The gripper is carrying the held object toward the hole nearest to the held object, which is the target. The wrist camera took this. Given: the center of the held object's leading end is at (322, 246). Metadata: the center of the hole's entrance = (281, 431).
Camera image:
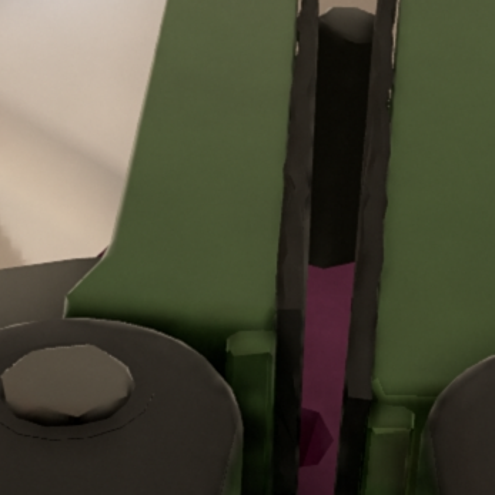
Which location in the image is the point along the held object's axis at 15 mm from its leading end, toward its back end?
(351, 45)

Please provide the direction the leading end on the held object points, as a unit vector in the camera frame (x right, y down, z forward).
[-0.17, 0.80, 0.58]

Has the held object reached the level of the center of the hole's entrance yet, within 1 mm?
No

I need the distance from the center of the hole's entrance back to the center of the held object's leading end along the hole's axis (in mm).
13.6 mm

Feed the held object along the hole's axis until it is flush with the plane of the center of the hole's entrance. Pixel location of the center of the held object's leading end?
(281, 393)

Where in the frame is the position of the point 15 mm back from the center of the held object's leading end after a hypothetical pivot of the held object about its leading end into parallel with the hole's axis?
(377, 52)

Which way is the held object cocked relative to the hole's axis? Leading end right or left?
Right

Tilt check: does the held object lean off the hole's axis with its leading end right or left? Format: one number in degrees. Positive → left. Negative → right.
-6

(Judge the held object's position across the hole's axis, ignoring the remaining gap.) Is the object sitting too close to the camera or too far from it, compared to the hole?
Too far

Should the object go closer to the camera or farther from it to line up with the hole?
Closer

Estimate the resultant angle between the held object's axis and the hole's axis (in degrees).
6°
